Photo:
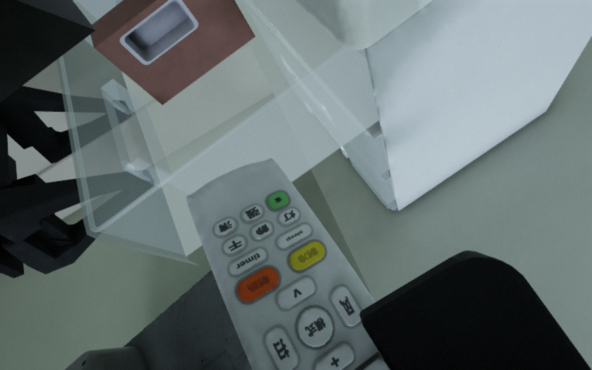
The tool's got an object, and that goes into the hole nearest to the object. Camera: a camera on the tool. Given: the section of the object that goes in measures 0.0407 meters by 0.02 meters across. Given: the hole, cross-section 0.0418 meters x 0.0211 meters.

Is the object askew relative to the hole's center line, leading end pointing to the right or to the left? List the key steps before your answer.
Leading end at (229, 179)
50 mm back along its center line: (288, 287)
If it were straight, that would be at (280, 286)
The difference has a component of 6.7 px to the right
At about 2.82 px/mm, that's 6.7 / 2.82 = 2.4 mm
Its tail end leans asin(2.4 / 50) = 3° that way, so its leading end points to the left
Final answer: left

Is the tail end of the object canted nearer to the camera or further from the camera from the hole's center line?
further

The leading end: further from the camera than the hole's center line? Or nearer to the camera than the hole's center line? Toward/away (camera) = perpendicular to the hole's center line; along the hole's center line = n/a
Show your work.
Leading end at (229, 179), hole at (160, 32)
Gap along the axis ≈ 133.7 mm
Pushed straight in, it lands at (155, 25)
Its miss has a component of 8.4 px nearer to the camera
Scale that way ≈ 1.63 px/mm
Offset = 8.4 / 1.63 = 5.2 mm
Final answer: nearer

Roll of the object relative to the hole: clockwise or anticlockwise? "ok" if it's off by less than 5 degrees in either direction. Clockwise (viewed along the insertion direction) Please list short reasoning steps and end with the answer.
Across its leading end, its midline runs from (198, 193) to (258, 166)
Matched to the hole, that would run from (203, 197) to (256, 161)
So it's rolled about 24° clockwise
Final answer: clockwise

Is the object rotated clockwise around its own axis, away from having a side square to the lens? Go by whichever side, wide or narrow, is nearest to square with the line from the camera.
yes

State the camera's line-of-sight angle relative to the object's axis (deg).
67 degrees

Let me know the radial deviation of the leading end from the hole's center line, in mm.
5.2 mm
